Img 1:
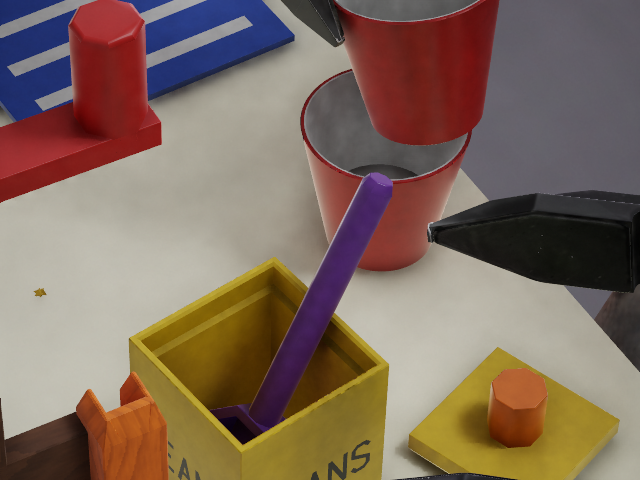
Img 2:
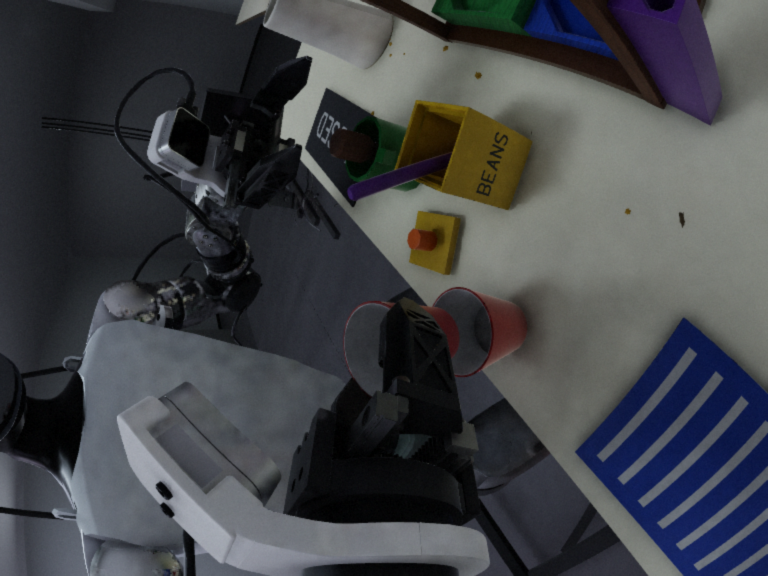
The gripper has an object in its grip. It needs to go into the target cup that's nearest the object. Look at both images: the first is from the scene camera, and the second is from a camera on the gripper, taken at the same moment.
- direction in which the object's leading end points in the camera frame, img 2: [0.69, -0.09, 0.71]
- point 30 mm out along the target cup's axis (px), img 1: (390, 51)
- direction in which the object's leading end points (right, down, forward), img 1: [0.11, 0.80, 0.60]
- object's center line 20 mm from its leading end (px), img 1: (421, 59)
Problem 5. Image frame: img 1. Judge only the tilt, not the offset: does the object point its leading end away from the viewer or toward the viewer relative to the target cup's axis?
toward
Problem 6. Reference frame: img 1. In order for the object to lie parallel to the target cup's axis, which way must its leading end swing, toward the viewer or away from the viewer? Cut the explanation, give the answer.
away
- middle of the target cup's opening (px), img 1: (386, 122)
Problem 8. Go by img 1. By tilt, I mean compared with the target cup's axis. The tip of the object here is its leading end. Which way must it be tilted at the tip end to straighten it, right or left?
left
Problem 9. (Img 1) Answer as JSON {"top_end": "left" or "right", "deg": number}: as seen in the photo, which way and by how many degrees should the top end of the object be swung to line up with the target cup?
{"top_end": "right", "deg": 8}
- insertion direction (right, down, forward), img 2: [0.82, 0.01, 0.58]
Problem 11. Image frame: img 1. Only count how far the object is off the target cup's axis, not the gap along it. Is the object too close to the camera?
Yes.
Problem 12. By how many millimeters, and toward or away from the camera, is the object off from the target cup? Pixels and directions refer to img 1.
1.7 mm toward the camera.
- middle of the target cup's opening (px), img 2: (457, 332)
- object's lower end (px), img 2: (435, 335)
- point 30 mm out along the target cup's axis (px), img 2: (419, 336)
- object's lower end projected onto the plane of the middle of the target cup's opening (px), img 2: (442, 334)
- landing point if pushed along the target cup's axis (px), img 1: (425, 128)
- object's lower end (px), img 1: (426, 113)
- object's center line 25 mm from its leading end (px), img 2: (408, 343)
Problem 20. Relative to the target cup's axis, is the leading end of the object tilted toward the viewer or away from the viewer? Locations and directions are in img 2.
away
